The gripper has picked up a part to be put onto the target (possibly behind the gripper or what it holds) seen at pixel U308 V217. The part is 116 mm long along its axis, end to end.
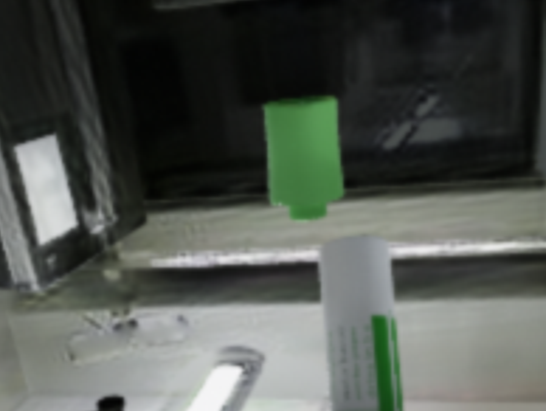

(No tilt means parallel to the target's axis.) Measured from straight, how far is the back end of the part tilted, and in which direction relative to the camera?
33°, toward the camera

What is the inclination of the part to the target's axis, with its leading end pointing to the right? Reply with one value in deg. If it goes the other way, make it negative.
-1

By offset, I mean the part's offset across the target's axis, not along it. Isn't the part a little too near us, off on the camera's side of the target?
Yes

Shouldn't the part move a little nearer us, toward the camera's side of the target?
No
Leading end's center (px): [353, 246]
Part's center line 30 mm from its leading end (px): [363, 369]
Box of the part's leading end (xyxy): [318, 233, 388, 257]
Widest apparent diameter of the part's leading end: 71 px
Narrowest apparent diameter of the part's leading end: 22 px
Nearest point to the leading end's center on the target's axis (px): [309, 237]
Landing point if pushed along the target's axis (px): [352, 224]
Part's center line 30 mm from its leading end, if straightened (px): [358, 360]
